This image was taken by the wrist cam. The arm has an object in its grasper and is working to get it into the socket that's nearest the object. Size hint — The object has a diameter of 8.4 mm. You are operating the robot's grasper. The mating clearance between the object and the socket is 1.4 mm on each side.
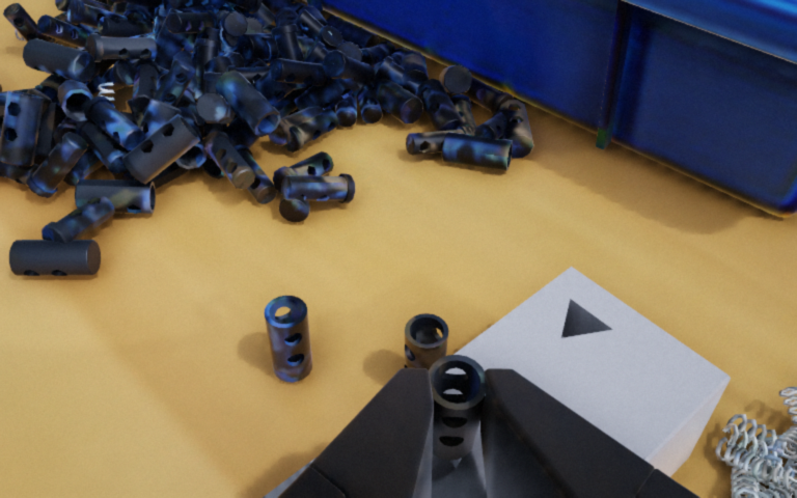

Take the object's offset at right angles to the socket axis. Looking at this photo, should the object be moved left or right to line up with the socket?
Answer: It should be moved left.
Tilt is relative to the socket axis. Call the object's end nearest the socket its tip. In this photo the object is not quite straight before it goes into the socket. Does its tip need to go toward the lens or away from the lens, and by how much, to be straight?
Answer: Toward the lens, 7°
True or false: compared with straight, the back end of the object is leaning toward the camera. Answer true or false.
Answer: true
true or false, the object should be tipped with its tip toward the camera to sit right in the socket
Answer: true
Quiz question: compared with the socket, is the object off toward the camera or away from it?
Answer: Away from it
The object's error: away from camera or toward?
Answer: Away from the camera.
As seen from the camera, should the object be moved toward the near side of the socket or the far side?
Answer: near
